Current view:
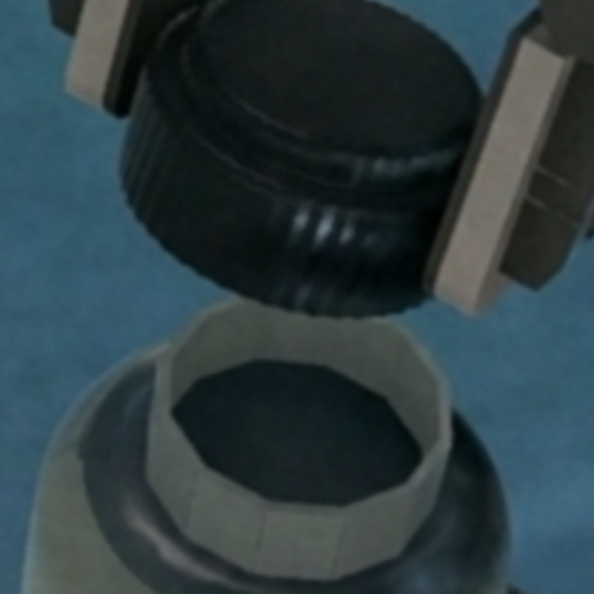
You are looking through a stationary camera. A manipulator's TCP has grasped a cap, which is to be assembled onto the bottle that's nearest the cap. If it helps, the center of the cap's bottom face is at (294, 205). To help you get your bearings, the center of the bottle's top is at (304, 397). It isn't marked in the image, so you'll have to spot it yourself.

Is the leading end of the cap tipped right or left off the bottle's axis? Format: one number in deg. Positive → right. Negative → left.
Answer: -4

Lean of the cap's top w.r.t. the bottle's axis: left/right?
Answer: right

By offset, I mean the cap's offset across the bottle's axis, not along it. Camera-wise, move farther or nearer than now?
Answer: Nearer

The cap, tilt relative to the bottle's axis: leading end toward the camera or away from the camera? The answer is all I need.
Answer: toward

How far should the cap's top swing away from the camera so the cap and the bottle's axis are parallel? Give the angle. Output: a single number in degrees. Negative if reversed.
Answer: -11
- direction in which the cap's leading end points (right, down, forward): [-0.27, 0.79, 0.55]
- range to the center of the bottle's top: 45.4 cm
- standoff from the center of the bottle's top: 27 mm
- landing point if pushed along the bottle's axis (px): (260, 361)
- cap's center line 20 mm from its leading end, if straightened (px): (320, 82)
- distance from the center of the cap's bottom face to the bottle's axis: 7 mm
